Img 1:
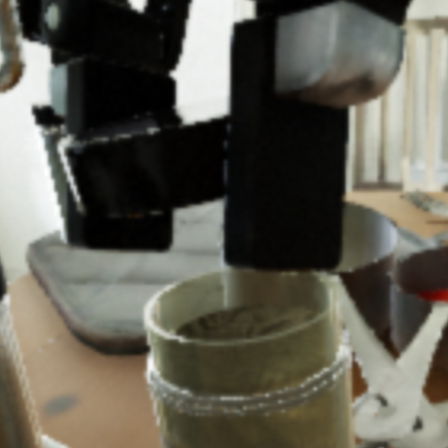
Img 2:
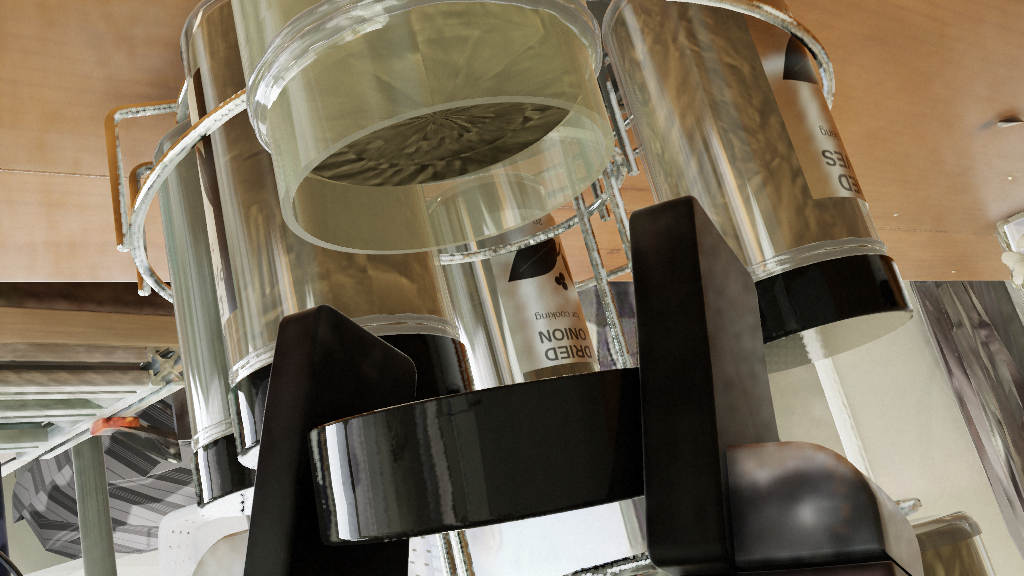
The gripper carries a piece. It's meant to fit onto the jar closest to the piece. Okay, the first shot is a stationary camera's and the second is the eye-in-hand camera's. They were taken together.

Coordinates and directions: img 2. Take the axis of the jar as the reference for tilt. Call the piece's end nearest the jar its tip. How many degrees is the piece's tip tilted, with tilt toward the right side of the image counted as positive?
4°
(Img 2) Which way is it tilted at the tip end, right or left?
right
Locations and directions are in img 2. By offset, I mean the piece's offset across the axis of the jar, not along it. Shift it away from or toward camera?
Toward
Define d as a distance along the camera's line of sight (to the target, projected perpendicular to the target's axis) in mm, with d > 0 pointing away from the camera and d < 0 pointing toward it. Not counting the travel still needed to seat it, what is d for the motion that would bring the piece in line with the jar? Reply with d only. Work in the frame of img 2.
-5.1
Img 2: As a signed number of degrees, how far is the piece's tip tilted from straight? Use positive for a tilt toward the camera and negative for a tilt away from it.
+6°
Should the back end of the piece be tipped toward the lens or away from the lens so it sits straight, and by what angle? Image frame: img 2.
Toward the lens, 6°
